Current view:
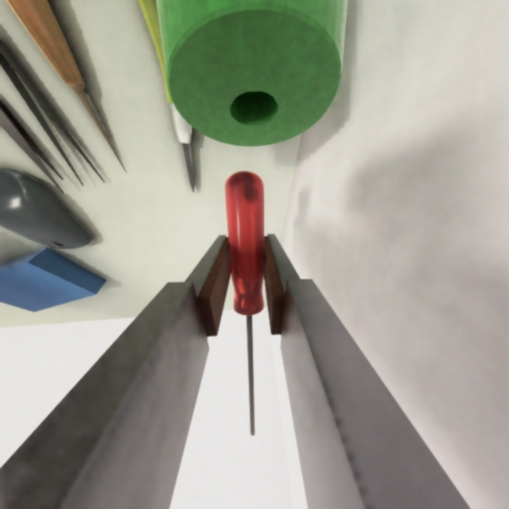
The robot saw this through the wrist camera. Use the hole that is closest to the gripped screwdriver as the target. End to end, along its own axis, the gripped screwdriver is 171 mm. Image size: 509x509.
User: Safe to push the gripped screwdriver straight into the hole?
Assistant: Not yet. Move the gripped screwdriver 5 mm to the right and 5 mm away from the viewer. Then guide it straight in.
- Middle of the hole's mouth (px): [253, 111]
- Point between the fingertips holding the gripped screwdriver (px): [247, 249]
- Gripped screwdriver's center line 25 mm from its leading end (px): [245, 228]
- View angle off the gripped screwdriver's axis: 75°
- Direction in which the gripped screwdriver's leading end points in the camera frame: [-0.02, -0.97, -0.23]
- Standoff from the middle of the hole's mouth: 26 mm
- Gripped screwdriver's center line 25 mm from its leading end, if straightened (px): [246, 228]
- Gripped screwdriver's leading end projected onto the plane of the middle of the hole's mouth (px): [241, 102]
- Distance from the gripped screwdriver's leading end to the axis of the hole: 7 mm
